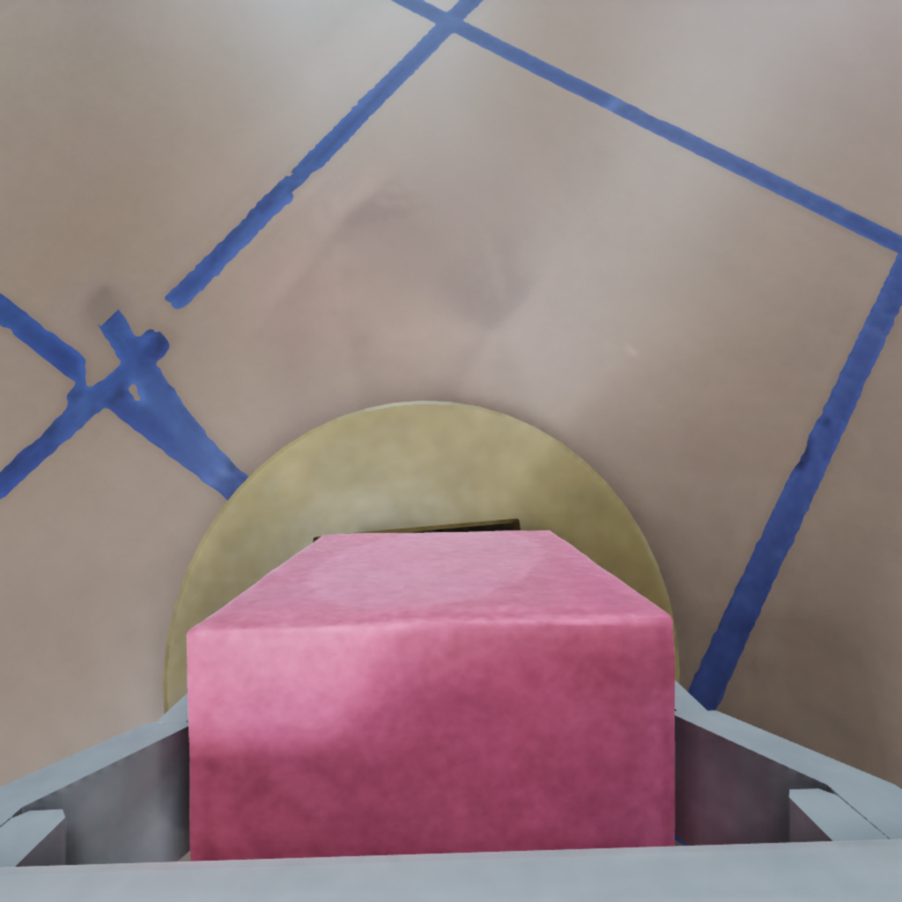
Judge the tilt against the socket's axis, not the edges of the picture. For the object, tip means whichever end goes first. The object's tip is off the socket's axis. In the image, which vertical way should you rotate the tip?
Down
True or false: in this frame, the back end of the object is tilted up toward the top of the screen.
False
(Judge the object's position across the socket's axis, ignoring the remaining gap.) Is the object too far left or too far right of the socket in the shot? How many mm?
Right, 4 mm
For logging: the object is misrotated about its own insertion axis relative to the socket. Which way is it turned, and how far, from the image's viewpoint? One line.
clockwise 4 degrees
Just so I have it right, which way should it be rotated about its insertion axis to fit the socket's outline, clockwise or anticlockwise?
Anticlockwise
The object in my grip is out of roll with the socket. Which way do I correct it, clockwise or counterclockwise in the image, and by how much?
Counterclockwise, by 4°.
